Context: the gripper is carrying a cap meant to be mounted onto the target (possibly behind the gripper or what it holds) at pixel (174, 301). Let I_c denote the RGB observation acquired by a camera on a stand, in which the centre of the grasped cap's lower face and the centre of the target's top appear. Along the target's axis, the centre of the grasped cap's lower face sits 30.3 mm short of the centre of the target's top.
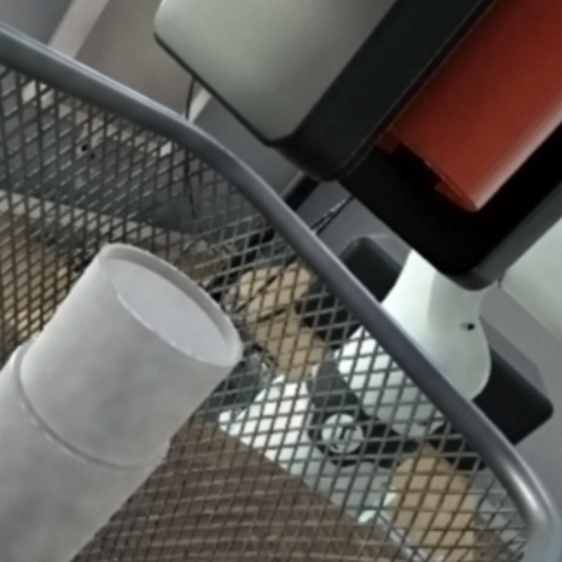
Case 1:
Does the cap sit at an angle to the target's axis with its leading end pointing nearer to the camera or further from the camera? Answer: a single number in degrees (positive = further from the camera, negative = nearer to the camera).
-1
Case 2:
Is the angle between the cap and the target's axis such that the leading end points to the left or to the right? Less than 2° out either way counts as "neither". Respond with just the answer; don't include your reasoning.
neither
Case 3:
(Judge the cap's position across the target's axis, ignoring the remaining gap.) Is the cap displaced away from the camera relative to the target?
No
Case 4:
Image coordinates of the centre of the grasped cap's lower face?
[361, 121]
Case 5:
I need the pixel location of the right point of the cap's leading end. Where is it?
[470, 212]
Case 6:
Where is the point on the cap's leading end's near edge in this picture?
[373, 115]
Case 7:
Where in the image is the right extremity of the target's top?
[242, 357]
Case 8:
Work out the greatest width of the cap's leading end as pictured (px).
293
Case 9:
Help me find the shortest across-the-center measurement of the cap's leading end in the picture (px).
20
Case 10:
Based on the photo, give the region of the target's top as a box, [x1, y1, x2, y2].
[99, 242, 242, 365]
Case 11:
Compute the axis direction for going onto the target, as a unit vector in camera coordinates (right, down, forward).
[-0.60, 0.70, 0.37]
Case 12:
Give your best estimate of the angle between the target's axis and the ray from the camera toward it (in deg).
69
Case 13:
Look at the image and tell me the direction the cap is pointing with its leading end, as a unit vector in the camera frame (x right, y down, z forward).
[-0.60, 0.72, 0.35]
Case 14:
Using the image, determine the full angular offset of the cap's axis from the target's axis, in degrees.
2
